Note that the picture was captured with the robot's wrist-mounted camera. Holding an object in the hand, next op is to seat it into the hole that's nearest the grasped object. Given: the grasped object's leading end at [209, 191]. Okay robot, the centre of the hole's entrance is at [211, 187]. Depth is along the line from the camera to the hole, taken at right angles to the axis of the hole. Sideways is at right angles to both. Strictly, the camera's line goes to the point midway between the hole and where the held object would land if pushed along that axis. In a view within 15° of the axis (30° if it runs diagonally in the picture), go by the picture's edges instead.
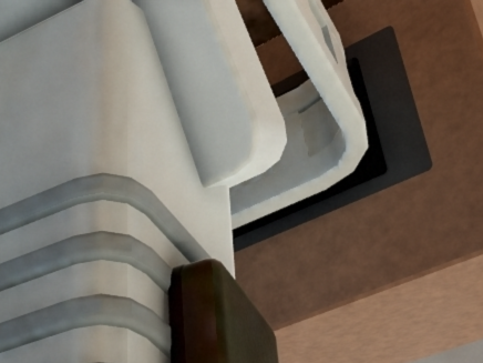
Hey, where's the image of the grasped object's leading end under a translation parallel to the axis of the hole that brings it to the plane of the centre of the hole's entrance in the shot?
[222, 199]
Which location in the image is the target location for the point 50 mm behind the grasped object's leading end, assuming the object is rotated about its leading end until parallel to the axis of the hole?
[68, 91]
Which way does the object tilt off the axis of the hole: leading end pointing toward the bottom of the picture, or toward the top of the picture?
Down
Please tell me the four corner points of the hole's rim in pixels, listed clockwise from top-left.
[70, 199], [357, 55], [388, 172], [82, 303]
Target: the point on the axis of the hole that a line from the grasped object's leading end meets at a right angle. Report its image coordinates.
[199, 178]
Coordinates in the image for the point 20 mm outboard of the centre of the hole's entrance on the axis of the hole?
[162, 152]
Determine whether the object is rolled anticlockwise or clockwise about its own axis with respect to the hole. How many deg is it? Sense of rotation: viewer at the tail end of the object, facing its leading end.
Anticlockwise, 4°
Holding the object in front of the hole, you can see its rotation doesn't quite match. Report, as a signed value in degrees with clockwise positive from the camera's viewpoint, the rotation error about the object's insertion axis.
-4 degrees
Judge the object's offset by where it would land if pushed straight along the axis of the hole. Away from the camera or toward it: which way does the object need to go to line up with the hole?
away
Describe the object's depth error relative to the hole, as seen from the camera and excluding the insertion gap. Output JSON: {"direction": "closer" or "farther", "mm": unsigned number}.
{"direction": "closer", "mm": 5}
